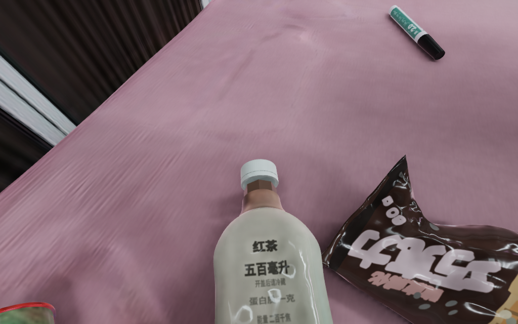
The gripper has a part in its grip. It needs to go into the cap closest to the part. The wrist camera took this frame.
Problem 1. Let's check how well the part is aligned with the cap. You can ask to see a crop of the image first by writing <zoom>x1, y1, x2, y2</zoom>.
<zoom>170, 140, 350, 320</zoom>
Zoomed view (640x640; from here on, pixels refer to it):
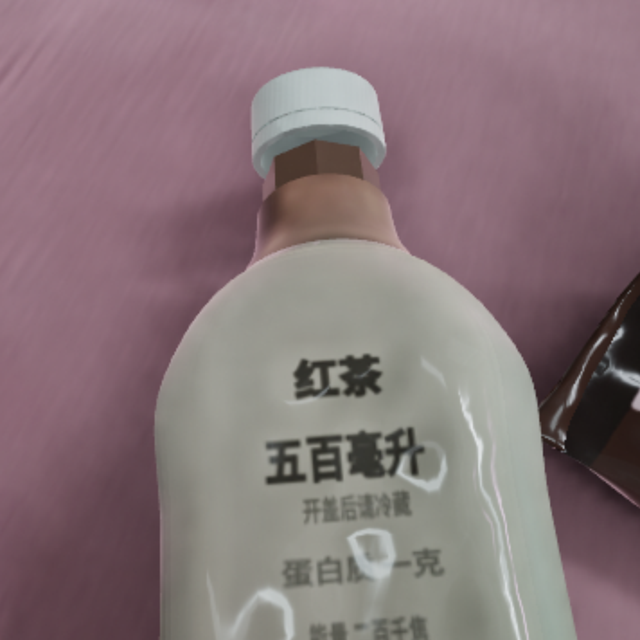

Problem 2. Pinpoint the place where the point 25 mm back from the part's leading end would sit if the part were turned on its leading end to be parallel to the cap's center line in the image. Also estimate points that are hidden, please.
[330, 288]

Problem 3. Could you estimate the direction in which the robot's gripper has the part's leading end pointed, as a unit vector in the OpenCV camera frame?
[-0.07, -0.66, 0.75]

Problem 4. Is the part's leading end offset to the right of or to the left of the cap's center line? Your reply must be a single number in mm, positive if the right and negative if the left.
-0.2

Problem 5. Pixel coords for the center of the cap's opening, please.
[319, 159]

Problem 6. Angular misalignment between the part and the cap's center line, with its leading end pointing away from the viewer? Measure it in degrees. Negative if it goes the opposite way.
14

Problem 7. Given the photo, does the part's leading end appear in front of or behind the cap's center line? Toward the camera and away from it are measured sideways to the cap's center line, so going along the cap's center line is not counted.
In front

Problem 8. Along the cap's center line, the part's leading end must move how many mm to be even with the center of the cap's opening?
7.1 mm

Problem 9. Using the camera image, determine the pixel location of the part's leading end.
[320, 179]

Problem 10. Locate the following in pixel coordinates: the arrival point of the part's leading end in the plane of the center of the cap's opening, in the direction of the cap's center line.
[317, 151]

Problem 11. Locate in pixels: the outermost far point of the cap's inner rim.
[321, 186]
